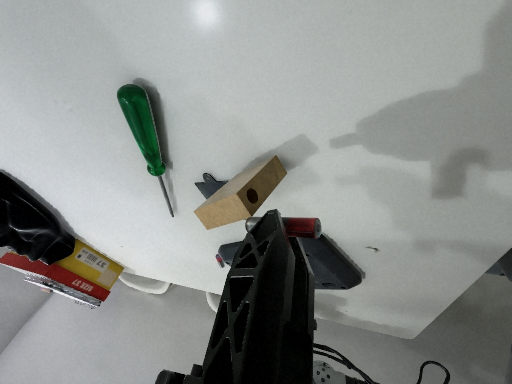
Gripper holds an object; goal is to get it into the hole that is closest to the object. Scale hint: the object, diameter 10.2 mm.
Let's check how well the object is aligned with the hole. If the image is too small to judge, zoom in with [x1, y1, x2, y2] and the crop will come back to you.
[170, 160, 300, 290]
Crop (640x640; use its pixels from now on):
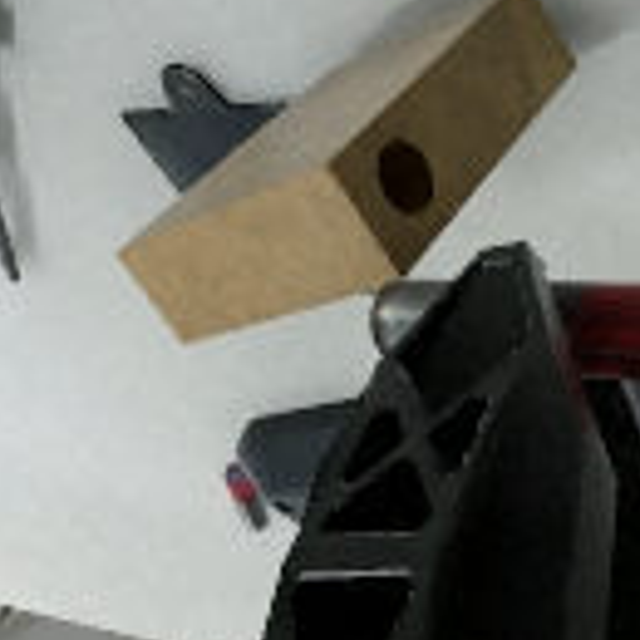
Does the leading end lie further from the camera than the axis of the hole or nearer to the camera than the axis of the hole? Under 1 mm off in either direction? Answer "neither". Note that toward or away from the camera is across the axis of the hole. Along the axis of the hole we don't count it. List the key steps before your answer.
Leading end at [393, 319], hole at [406, 177]
Gap along the axis ≈ 4.1 mm
Pushed straight in, it lands at [370, 325]
Its miss has a component of 78.5 px nearer to the camera
Scale that way ≈ 5.26 px/mm
Offset = 78.5 / 5.26 = 14.9 mm
Answer: Nearer
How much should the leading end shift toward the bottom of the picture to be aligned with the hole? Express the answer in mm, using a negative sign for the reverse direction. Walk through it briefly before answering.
Leading end at [393, 319], hole at [406, 177]
Gap along the axis ≈ 4.1 mm
Pushed straight in, it lands at [370, 325]
Its miss has a component of 130.4 px toward the bottom of the picture
Scale that way ≈ 7.6 px/mm
Offset = 130.4 / 7.6 = 17.2 mm
Answer: -17.2
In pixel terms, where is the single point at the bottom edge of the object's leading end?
[398, 360]
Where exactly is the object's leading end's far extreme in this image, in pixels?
[418, 309]
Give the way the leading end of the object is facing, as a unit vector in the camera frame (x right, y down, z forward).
[-0.79, 0.06, 0.61]
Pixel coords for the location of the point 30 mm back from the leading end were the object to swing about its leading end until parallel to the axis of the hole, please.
[588, 269]
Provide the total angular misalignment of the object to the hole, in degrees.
14 degrees
